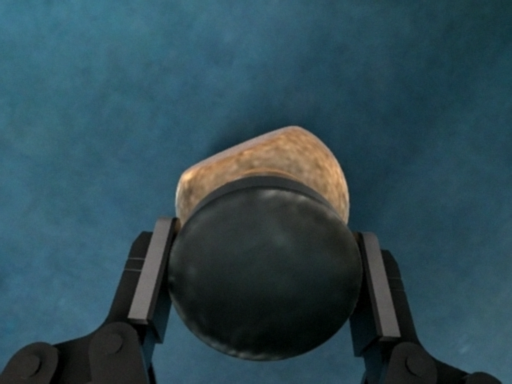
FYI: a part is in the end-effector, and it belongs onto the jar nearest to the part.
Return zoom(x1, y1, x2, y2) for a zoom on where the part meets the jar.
zoom(160, 114, 430, 384)
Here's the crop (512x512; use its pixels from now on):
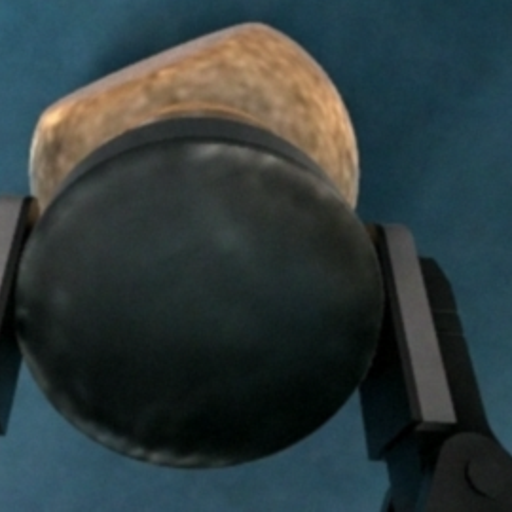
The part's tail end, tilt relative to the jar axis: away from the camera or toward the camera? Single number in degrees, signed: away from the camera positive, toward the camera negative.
+3
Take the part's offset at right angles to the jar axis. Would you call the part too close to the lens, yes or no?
No
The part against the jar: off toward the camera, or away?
away
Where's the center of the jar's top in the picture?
(198, 235)
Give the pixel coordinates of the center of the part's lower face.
(196, 275)
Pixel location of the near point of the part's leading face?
(185, 116)
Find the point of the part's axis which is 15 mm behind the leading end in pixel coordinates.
(198, 316)
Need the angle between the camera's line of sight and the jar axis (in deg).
21°
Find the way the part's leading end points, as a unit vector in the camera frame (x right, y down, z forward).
[0.00, -0.27, 0.96]
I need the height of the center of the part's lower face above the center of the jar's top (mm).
9.1 mm
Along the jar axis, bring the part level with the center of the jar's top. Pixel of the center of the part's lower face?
(195, 257)
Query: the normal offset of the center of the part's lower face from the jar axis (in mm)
5.0 mm
